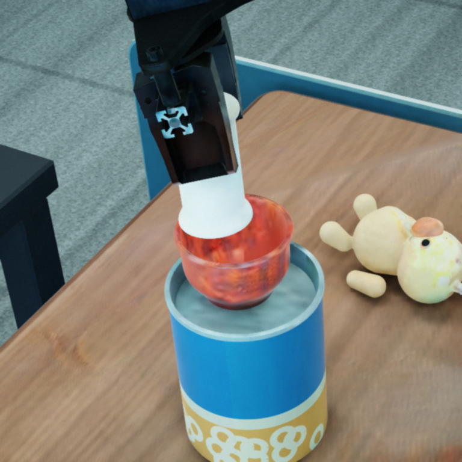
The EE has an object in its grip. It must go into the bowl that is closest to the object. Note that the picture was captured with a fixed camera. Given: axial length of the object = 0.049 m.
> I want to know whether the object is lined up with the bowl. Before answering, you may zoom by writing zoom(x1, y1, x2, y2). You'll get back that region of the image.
zoom(90, 90, 360, 360)
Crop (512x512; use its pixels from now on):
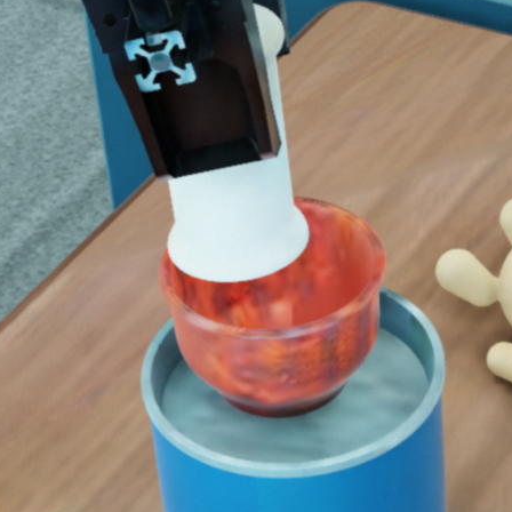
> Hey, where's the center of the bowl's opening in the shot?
x=271, y=261
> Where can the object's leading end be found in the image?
x=238, y=241
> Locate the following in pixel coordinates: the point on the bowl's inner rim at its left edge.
x=168, y=272
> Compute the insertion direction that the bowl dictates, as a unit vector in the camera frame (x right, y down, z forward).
[0.08, 0.78, 0.62]
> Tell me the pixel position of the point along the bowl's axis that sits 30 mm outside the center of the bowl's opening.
x=260, y=143
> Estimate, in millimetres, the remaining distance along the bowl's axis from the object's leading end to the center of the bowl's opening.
3.0 mm
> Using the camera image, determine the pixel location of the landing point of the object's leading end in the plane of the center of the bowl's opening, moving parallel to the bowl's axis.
x=239, y=253
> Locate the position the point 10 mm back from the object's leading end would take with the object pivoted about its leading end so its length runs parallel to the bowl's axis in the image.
x=234, y=203
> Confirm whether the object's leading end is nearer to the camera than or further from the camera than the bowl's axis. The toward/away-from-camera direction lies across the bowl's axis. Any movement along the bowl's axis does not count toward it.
Further
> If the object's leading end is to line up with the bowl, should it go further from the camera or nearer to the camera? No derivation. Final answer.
Nearer
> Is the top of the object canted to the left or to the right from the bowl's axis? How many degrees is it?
2° left
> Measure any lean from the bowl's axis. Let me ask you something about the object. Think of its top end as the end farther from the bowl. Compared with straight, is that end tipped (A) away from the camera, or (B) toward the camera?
A
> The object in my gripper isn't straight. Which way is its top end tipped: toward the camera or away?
Away from the camera.
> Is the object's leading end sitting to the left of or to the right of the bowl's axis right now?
Left
